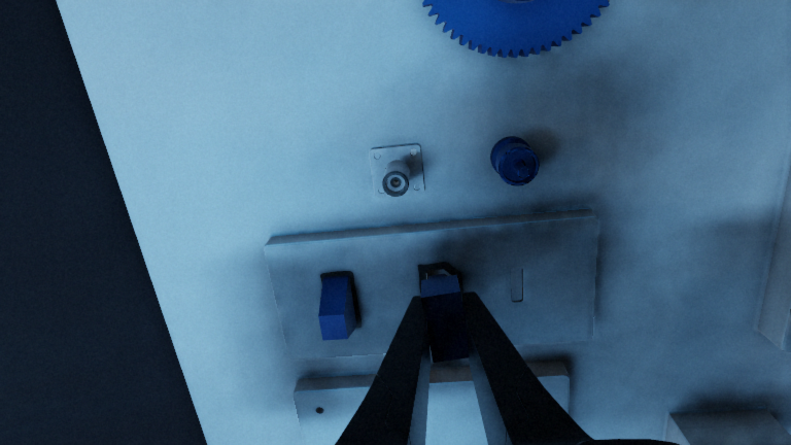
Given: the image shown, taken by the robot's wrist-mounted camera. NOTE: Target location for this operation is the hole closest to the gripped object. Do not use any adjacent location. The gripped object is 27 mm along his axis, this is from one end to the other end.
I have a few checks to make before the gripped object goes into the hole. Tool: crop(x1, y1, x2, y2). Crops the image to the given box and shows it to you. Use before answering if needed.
crop(370, 260, 520, 410)
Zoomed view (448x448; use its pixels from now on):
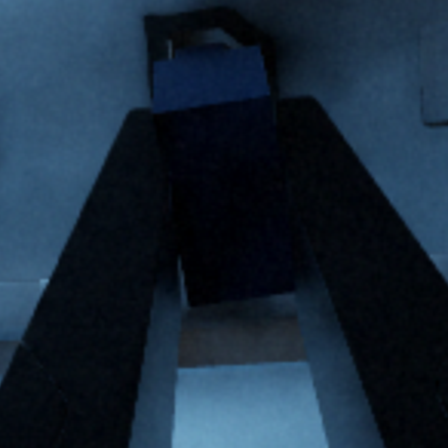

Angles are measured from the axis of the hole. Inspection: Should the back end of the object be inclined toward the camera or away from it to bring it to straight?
The back end should be inclined 11° away from the camera.

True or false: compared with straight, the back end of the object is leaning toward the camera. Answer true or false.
true

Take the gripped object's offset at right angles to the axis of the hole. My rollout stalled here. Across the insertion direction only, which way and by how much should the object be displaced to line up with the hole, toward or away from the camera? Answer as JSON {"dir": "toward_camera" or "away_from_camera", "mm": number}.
{"dir": "away_from_camera", "mm": 1}

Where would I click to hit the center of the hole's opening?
(214, 97)

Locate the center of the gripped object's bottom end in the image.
(218, 109)

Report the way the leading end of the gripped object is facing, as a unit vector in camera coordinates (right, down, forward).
[0.06, -0.19, 0.98]

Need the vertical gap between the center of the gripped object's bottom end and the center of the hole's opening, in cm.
0.5 cm

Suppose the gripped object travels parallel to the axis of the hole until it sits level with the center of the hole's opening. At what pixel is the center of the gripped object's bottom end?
(216, 89)

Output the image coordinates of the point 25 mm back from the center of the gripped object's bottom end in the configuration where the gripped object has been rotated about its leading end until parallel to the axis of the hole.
(231, 236)
